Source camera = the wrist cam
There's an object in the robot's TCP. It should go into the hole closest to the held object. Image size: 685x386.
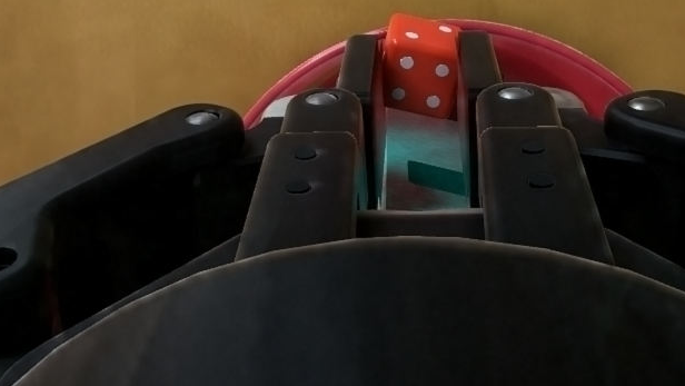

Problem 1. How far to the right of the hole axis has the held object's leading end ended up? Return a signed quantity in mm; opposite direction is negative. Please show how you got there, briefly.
Leading end at [410, 98], hole at [447, 180]
Gap along the axis ≈ 15.7 mm
Pushed straight in, it lands at [393, 170]
Its miss has a component of 54.9 px left
Scale that way ≈ 4.83 px/mm
Offset = 54.9 / 4.83 = 11.4 mm
Answer: -11.4
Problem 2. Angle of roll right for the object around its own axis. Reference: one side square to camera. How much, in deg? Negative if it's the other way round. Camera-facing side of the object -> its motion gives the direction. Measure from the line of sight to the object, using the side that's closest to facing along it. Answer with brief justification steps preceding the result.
Across its leading end, its midline runs from [374, 89] to [446, 106]
Square to the camera, that would run from [375, 87] to [446, 108]
So it's rolled about 7° right
Answer: 7
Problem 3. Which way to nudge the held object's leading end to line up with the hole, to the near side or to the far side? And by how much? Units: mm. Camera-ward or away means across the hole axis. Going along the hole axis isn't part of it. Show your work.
Leading end at [410, 98], hole at [447, 180]
Gap along the axis ≈ 15.7 mm
Pushed straight in, it lands at [393, 170]
Its miss has a component of 4.3 px to the near side
Scale that way ≈ 1.31 px/mm
Offset = 4.3 / 1.31 = 3.3 mm
Answer: Far side, 3.3 mm
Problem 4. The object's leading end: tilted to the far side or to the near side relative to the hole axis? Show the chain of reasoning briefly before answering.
Leading end at [410, 98]
10 mm back along its center line: [422, 55]
If it were straight, that would be at [421, 51]
The difference has a component of 1.9 px to the near side
At about 0.73 px/mm, that's 1.9 / 0.73 = 2.6 mm
Its back end leans asin(2.6 / 10) = 15° that way, so its leading end points to the far side
Answer: Far side
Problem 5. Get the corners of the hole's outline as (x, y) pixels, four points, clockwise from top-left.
[407, 159], [483, 177], [492, 202], [408, 182]
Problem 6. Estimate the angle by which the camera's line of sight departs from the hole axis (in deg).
74 deg
